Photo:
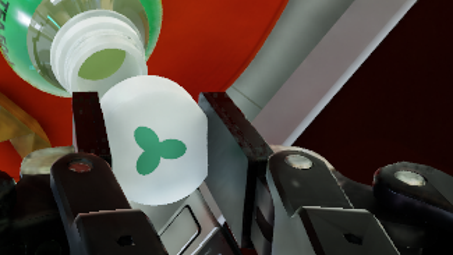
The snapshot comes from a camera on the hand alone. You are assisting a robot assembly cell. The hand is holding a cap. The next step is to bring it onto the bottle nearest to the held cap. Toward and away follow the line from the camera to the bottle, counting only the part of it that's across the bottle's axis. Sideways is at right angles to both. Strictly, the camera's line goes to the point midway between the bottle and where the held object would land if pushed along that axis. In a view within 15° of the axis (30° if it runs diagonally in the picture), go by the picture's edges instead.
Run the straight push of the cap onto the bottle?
Not yet. Swing the cap's back end 13° to the far side, pivoting on its leading end. Move the cap 2.9 mm left and 3.0 mm to the near side. Then push it straight on.

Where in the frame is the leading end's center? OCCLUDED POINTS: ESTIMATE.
[145, 128]

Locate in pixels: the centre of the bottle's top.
[109, 79]

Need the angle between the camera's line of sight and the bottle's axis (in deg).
29

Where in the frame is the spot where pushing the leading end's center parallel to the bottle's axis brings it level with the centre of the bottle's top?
[121, 82]

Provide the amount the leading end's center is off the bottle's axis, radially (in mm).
4.2
